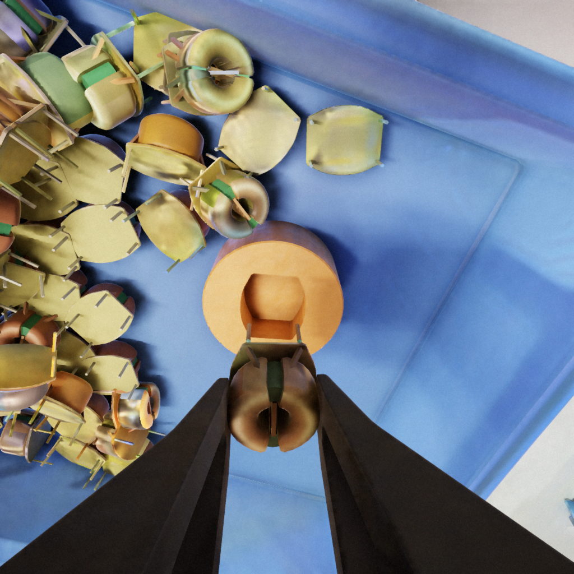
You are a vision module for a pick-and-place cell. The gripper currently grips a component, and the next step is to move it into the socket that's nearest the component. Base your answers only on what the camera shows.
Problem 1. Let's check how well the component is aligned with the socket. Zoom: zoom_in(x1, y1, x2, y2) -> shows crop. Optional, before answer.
zoom_in(120, 180, 440, 500)
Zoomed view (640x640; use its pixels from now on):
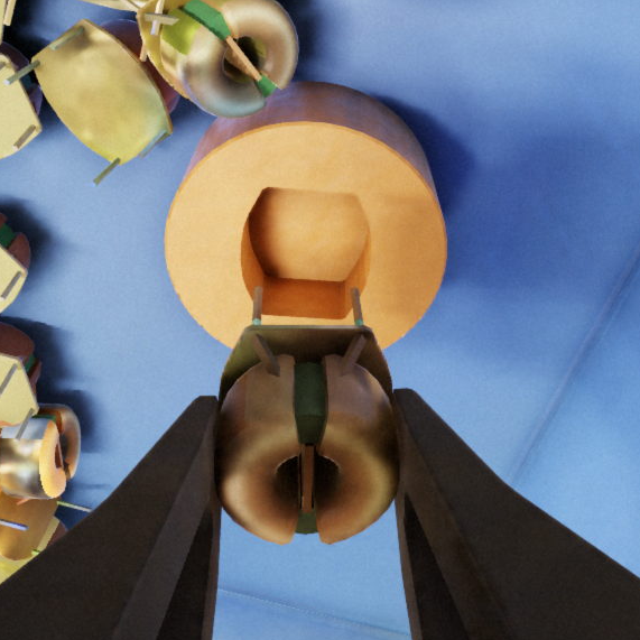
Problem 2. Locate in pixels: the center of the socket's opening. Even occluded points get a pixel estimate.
(305, 256)
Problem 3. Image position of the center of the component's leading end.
(304, 359)
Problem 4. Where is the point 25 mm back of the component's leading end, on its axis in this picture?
(307, 465)
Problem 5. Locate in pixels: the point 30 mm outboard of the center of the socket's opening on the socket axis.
(300, 331)
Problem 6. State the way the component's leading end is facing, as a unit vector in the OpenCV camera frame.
[-0.05, -0.44, 0.90]
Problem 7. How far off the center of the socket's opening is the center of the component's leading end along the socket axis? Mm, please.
49 mm
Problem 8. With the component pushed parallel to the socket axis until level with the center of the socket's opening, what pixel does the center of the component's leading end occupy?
(312, 227)
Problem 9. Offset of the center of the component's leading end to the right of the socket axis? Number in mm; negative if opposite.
1
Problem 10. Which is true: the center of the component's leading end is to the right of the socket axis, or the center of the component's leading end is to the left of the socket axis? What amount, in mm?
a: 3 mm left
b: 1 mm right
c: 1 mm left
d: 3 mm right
b
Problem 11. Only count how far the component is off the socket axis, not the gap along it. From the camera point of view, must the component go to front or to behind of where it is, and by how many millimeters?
To behind, 8 mm
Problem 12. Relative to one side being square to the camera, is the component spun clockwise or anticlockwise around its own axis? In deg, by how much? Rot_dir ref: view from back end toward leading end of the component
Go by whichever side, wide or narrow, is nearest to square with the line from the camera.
clockwise, 3.1°
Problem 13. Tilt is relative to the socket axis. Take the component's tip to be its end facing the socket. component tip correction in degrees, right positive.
3.3
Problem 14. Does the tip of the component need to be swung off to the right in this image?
Yes.
